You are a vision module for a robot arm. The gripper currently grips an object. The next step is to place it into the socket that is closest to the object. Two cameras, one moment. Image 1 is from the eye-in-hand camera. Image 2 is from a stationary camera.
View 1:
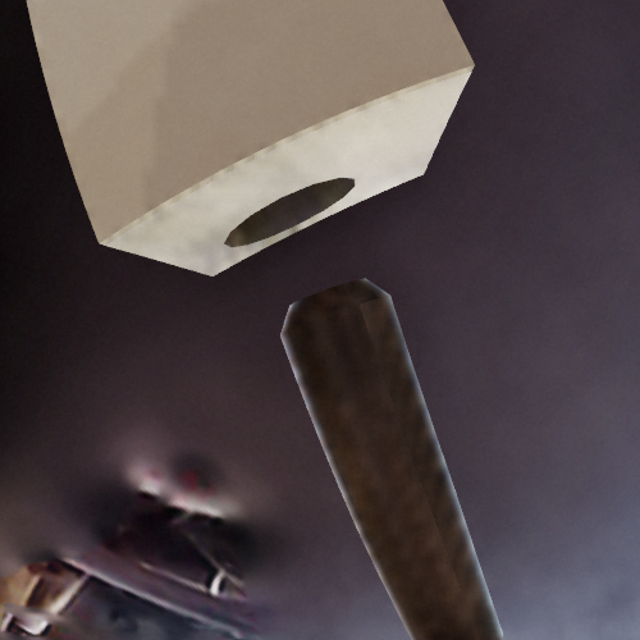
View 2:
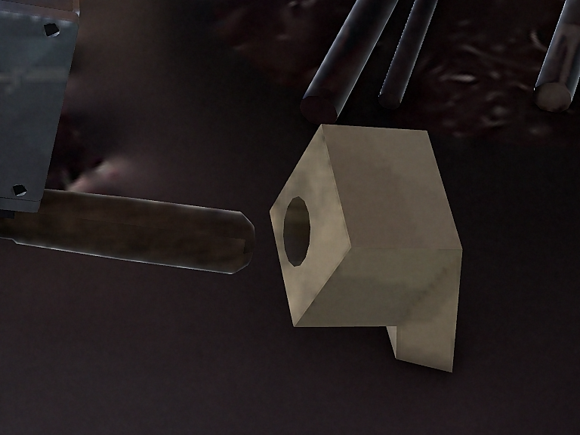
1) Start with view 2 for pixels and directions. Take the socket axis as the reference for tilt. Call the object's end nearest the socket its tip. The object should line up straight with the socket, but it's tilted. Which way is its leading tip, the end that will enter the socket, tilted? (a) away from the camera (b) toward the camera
b

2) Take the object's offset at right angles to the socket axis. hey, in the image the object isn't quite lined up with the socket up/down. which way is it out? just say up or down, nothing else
down

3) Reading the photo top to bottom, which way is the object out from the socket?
Toward the bottom

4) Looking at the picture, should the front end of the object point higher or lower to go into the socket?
higher

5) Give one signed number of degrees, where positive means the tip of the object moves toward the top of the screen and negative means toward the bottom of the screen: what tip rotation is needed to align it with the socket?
6

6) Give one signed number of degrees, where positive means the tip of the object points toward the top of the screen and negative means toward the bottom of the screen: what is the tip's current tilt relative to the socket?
-6

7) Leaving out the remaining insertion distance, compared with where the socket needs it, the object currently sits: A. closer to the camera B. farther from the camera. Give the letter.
B

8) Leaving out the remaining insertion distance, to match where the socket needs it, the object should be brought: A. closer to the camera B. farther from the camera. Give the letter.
A
